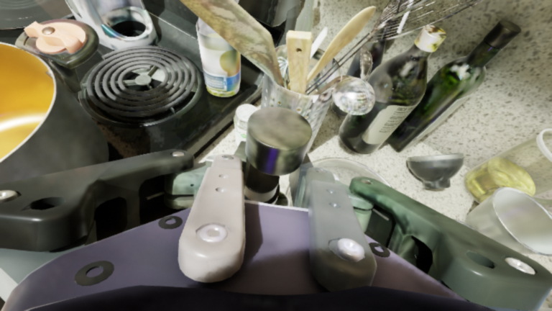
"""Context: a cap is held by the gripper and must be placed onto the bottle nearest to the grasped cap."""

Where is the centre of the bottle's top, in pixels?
(261, 175)

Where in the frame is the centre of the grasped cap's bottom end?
(274, 154)

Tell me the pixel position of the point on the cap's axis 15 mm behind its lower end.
(278, 132)

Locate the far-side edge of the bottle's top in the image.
(264, 159)

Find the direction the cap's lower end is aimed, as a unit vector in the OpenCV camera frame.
[-0.15, 0.68, 0.72]

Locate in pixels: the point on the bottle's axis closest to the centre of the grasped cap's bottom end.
(266, 144)

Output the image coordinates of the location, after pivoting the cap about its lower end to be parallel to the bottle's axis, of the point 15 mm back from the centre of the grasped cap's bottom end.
(278, 136)

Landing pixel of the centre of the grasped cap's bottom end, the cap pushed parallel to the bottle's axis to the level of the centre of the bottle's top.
(267, 183)

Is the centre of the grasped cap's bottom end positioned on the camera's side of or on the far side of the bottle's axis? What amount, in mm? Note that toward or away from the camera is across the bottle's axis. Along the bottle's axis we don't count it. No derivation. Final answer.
Camera's side, 4.9 mm

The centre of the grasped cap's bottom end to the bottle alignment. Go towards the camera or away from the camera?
Away

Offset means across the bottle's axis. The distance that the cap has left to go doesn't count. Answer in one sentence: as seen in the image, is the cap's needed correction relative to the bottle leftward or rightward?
Its needed correction is leftward.

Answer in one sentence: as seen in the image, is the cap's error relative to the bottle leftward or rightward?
Its error is rightward.

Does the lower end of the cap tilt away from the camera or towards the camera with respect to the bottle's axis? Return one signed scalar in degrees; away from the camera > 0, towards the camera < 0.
-12

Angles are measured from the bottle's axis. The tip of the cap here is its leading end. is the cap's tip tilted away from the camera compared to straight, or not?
no

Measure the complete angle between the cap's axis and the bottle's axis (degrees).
12°
